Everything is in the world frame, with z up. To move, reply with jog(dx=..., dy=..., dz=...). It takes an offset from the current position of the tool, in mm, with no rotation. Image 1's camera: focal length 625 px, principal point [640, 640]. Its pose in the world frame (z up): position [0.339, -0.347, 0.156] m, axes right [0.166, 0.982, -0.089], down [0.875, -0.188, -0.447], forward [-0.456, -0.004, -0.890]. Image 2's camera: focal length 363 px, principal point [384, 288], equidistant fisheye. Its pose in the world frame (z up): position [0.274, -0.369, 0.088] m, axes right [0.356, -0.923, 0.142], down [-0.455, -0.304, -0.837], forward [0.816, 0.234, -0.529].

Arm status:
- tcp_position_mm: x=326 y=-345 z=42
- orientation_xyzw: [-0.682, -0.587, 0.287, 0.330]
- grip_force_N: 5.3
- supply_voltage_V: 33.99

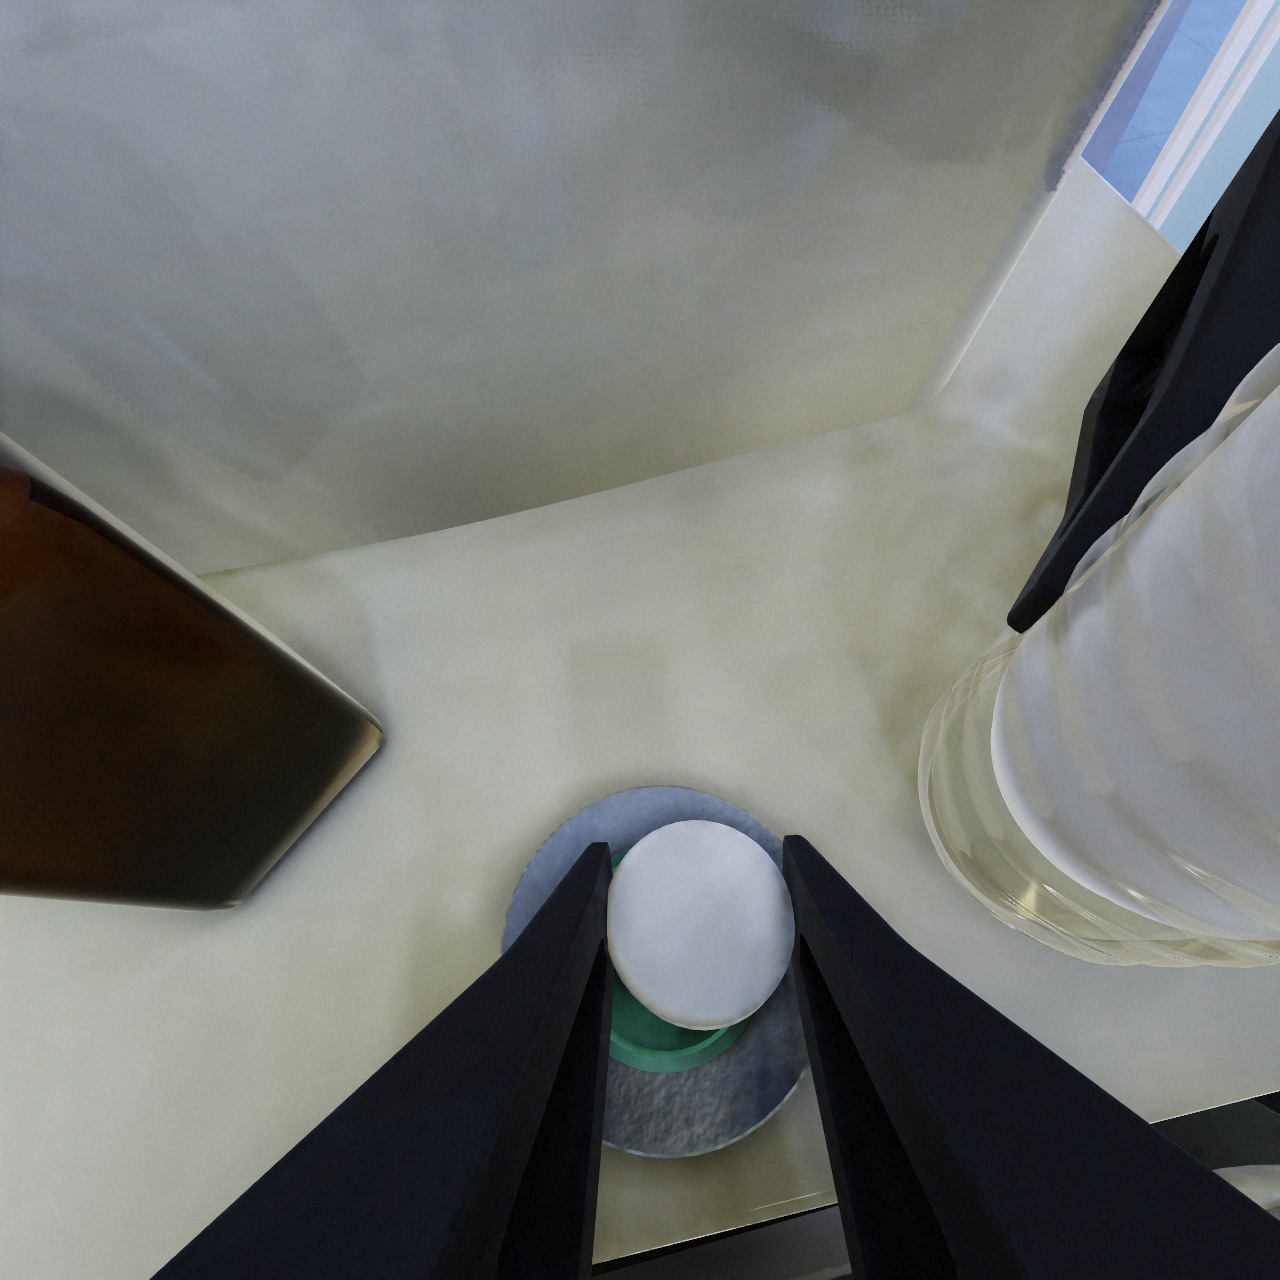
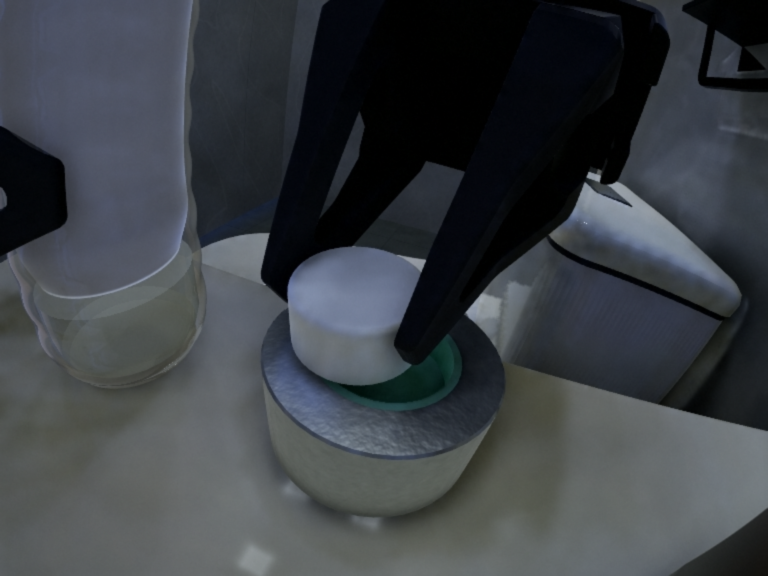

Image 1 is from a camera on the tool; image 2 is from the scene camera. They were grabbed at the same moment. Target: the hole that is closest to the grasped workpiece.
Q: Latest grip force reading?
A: 5.3 N

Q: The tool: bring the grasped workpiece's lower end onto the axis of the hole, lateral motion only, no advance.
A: jog(dx=2, dy=-7, dz=0)
